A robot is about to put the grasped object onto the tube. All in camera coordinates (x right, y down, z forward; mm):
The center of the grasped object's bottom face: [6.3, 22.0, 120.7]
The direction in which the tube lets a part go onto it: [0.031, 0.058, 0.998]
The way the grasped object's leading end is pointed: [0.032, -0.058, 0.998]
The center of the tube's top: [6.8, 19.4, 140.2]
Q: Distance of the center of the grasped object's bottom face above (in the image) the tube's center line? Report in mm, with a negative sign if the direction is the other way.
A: -3.7
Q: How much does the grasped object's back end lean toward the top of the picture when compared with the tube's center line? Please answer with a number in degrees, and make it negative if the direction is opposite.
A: -7
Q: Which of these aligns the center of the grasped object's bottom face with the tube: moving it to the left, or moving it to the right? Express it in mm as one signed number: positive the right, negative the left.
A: -0.2
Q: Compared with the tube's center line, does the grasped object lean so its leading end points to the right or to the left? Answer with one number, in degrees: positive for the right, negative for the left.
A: 0
